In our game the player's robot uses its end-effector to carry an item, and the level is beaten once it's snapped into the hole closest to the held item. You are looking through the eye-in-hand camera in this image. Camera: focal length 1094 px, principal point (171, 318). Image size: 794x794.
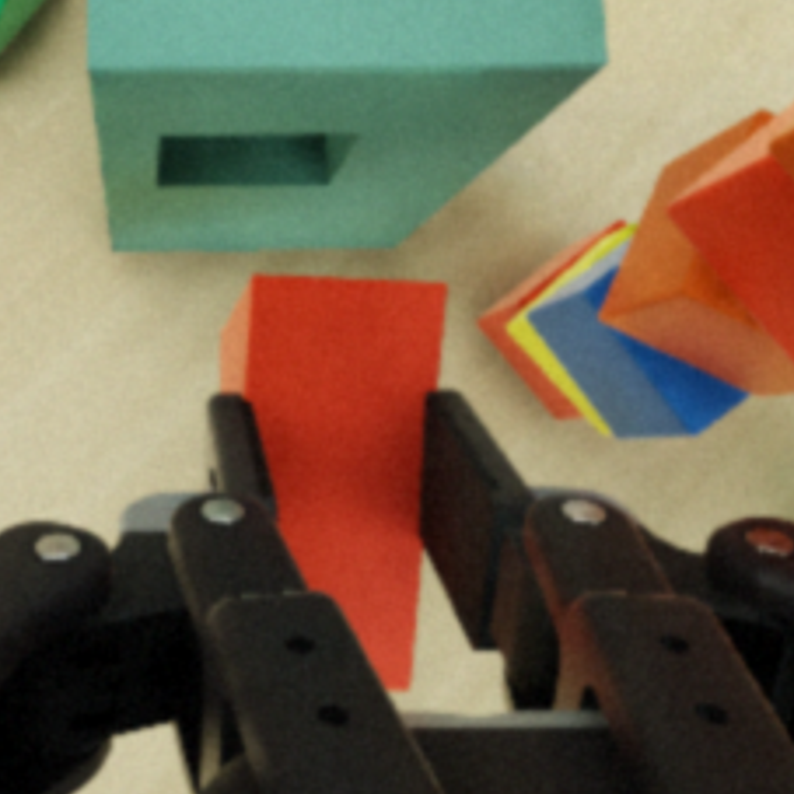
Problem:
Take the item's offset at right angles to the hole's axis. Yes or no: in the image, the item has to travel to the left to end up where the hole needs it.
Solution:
Yes
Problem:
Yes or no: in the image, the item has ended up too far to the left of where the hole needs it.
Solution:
No
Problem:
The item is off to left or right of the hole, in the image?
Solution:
Right
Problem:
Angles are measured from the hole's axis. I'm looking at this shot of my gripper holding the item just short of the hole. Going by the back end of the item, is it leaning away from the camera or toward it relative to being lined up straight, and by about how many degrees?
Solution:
Toward the camera, 11°
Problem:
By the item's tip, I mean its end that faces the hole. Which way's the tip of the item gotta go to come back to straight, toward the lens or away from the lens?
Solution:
Toward
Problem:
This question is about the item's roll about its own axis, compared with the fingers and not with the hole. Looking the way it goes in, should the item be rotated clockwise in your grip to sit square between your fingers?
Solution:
No
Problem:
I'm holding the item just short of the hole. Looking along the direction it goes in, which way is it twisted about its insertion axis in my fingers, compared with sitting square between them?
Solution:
Clockwise
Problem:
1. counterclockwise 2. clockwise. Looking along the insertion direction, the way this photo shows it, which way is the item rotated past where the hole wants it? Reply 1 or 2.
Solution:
2
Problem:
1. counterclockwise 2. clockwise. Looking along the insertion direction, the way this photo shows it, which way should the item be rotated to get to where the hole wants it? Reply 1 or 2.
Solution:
1
